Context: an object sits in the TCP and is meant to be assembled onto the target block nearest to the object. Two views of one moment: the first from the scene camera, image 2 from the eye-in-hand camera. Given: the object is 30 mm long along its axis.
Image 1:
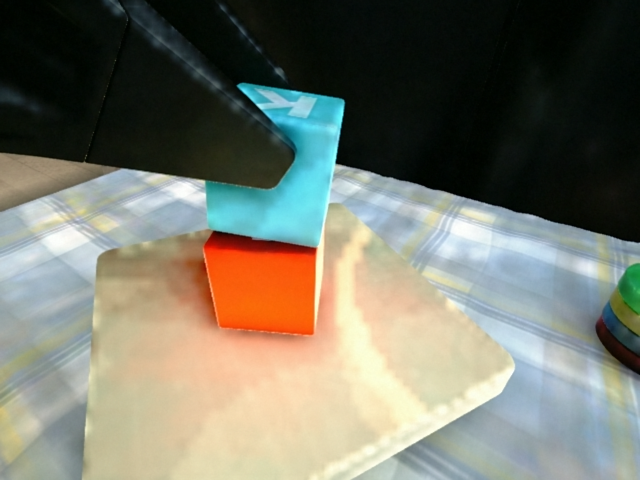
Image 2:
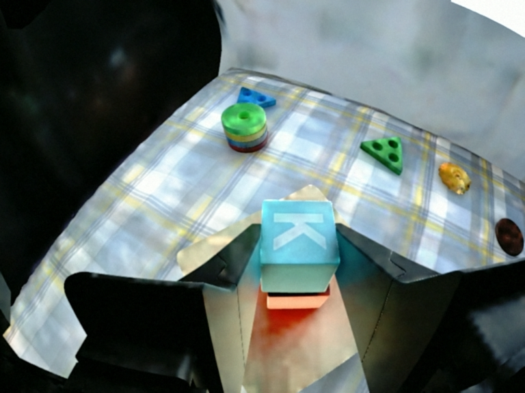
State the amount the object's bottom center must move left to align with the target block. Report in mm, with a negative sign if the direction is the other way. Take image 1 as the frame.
2
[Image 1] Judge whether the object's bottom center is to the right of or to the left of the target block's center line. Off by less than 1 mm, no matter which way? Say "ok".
Right
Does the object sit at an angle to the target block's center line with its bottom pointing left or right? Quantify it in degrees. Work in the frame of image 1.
6° left
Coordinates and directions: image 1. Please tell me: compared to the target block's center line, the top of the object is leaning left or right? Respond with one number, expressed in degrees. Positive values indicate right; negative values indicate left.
6
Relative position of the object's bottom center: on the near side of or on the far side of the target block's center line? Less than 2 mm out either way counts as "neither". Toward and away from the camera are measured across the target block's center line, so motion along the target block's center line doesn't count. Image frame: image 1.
Far side
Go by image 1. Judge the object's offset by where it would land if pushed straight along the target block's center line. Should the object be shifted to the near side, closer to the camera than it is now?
Yes
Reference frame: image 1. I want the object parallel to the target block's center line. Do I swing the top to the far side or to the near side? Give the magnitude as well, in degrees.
2° to the far side
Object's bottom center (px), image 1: (275, 212)
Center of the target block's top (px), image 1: (270, 221)
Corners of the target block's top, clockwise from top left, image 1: (234, 194), (325, 200), (317, 255), (200, 247)
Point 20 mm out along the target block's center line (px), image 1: (265, 153)
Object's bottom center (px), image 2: (293, 264)
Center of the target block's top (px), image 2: (298, 267)
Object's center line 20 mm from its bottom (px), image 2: (296, 243)
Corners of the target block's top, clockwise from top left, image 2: (267, 239), (325, 238), (331, 295), (267, 297)
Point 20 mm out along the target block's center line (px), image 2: (303, 251)
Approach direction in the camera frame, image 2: [0.02, 0.56, 0.83]
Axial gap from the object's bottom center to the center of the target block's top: 1 mm
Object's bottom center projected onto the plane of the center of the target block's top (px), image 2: (292, 265)
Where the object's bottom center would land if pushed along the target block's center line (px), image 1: (275, 216)
